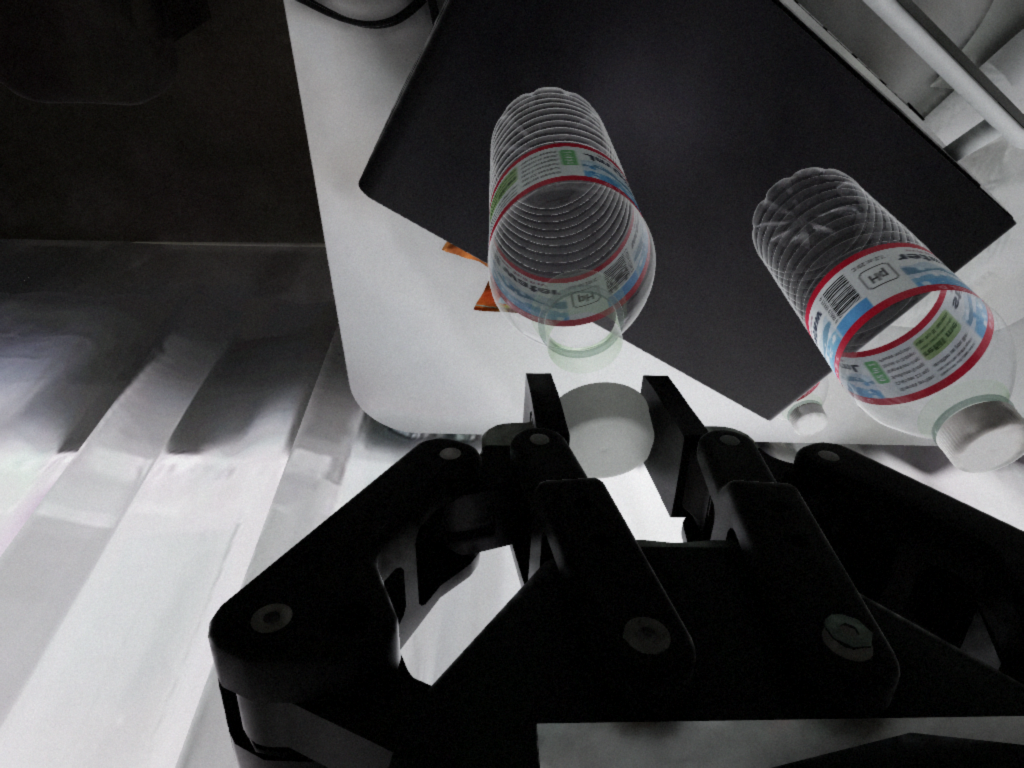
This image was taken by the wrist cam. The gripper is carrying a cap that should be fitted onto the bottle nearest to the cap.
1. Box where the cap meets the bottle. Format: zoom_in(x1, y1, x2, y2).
zoom_in(440, 230, 710, 500)
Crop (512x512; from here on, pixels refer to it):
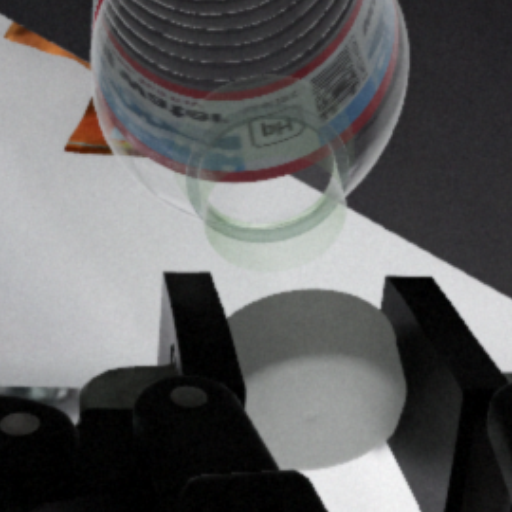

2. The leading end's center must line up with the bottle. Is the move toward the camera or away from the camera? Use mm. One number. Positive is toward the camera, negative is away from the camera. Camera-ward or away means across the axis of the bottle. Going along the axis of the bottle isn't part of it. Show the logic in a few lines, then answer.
Leading end at (299, 356), bottle at (267, 179)
Gap along the axis ≈ 45.3 mm
Pushed straight on, it lands at (268, 177)
Its miss has a component of 1.5 px toward the camera
Scale that way ≈ 4.74 px/mm
Offset = 1.5 / 4.74 = 0.3 mm
So: -0.3

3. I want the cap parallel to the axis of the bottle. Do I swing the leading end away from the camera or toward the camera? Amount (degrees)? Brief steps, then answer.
Leading end at (299, 356)
10 mm back along its center line: (309, 410)
If it were straight, that would be at (307, 406)
The difference has a component of 5.3 px away from the camera
At about 5.08 px/mm, that's 5.3 / 5.08 = 1.0 mm
Its tail end leans asin(1.0 / 10) = 6° that way, so its leading end points toward the camera
So: Away, 6 deg

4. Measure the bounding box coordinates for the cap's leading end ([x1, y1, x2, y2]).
[203, 289, 395, 415]
